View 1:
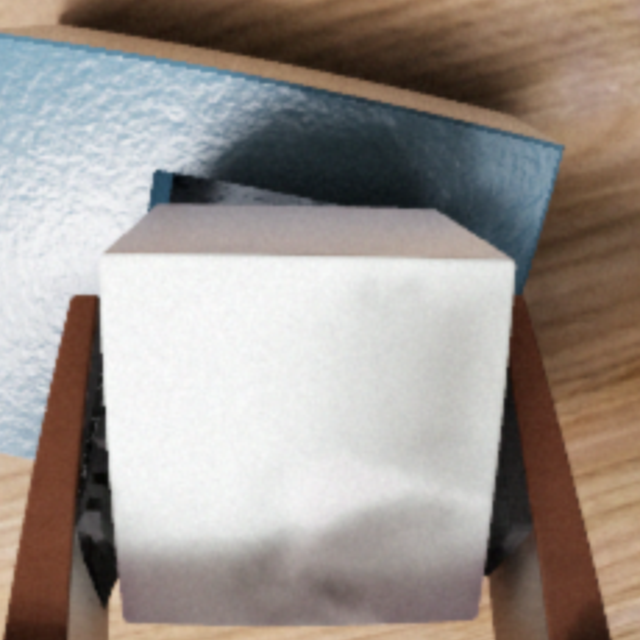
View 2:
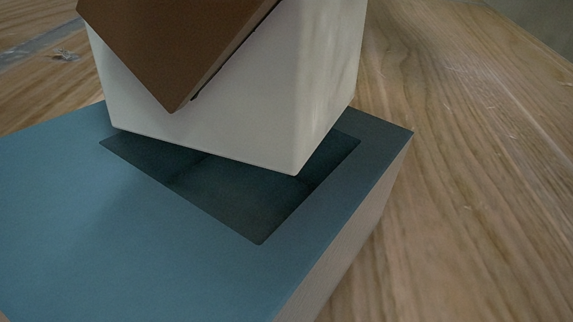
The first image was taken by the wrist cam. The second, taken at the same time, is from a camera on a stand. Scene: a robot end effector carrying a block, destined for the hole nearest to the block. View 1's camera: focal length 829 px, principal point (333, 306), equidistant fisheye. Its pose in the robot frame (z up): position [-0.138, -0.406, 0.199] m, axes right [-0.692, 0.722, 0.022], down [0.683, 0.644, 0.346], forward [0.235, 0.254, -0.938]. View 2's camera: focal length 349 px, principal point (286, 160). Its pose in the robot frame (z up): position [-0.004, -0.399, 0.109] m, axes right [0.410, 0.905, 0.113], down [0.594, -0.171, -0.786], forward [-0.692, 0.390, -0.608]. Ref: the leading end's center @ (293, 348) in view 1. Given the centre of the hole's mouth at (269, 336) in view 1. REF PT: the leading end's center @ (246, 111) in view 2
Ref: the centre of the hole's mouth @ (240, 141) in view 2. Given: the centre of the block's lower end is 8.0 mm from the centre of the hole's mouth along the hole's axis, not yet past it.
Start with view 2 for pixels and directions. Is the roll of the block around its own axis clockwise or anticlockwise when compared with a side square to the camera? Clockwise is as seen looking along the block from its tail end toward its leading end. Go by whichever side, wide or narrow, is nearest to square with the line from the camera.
Clockwise

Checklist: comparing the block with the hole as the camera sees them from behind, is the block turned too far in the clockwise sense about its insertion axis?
No

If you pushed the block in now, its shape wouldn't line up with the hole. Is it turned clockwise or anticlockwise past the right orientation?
It's turned anticlockwise past it.

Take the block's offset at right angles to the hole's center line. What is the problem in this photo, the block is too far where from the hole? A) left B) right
B

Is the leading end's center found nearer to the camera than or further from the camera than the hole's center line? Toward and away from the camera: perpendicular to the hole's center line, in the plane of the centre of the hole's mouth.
Further

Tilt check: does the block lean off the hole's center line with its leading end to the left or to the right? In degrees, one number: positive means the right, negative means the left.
4

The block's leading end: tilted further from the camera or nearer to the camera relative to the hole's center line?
Nearer

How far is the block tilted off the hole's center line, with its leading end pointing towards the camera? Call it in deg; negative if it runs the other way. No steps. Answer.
6
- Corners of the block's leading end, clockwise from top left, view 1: (154, 203), (437, 209), (420, 476), (161, 475)
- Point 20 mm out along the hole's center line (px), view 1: (264, 379)
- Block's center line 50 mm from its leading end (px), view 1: (305, 456)
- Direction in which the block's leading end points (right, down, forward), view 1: [-0.08, -0.24, 0.97]
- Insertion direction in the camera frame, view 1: [-0.02, -0.35, 0.94]
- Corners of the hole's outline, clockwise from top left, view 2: (97, 142), (229, 83), (362, 140), (259, 246)
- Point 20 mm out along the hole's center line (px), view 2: (242, 81)
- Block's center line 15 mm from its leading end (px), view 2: (244, 61)
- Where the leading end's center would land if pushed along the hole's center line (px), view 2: (245, 133)
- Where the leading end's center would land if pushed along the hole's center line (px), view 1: (294, 332)
